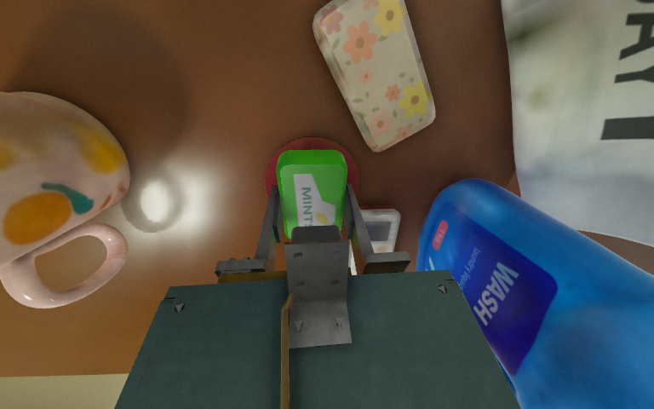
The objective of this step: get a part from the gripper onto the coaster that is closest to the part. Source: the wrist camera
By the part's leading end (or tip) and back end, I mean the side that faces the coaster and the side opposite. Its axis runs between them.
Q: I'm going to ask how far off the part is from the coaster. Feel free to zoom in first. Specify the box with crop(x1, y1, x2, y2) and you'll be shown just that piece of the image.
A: crop(220, 110, 390, 280)
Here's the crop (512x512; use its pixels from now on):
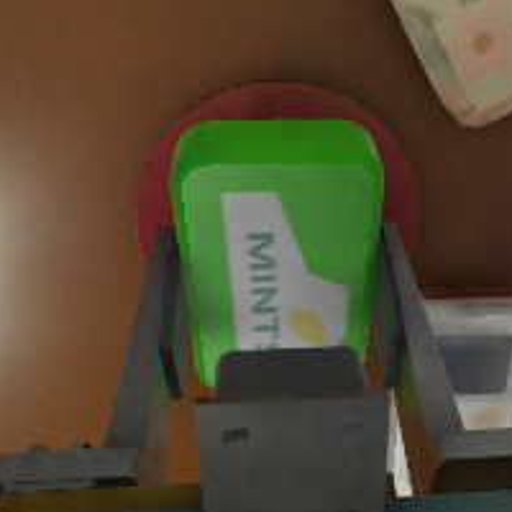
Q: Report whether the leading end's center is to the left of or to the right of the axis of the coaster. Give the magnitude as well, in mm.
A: left, 1.3 mm
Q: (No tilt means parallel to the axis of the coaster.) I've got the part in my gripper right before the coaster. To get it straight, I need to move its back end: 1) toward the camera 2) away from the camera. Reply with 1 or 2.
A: 1
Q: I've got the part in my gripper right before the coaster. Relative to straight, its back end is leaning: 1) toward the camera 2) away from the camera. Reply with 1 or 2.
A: 2
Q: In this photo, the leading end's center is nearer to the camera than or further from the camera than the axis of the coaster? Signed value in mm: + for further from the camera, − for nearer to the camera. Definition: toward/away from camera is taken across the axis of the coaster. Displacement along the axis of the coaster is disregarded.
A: -0.3
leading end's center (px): (278, 248)
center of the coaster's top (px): (280, 227)
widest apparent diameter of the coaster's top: 286 px
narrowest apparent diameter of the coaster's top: 266 px
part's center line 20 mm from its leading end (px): (280, 291)
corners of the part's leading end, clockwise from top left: (174, 118), (374, 116), (353, 344), (204, 350)
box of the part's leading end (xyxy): [174, 116, 374, 350]
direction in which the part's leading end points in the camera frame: [-0.09, -0.64, 0.77]
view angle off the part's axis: 36°
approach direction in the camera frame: [-0.10, -0.45, 0.89]
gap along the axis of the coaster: 17.8 mm
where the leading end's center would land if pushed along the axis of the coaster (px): (276, 227)
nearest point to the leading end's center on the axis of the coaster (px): (282, 249)
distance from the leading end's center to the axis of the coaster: 1.3 mm
